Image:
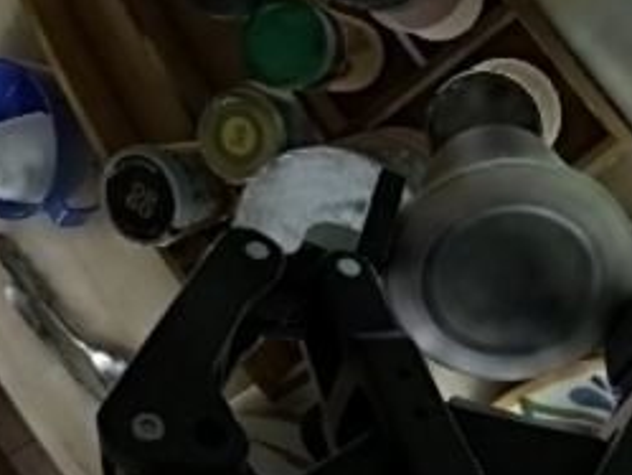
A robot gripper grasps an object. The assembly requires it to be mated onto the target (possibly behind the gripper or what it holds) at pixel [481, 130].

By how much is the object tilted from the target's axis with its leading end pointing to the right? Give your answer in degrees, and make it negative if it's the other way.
-7.8
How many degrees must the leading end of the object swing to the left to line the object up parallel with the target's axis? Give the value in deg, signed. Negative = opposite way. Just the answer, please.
-7.8
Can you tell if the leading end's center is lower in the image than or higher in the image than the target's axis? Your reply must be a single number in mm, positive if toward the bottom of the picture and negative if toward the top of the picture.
18.4
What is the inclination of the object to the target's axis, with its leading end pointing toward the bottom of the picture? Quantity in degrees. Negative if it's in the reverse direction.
-13.1
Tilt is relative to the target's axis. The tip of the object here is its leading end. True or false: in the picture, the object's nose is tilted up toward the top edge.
True
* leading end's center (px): [495, 193]
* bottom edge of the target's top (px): [482, 188]
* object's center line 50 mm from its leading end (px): [508, 263]
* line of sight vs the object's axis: 22.4 degrees
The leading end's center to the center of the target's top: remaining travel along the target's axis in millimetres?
Hard to tell when looking along the axis: roughly 16 to 44 mm. A side view would help.
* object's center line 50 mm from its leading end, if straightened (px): [481, 223]
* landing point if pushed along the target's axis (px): [502, 179]
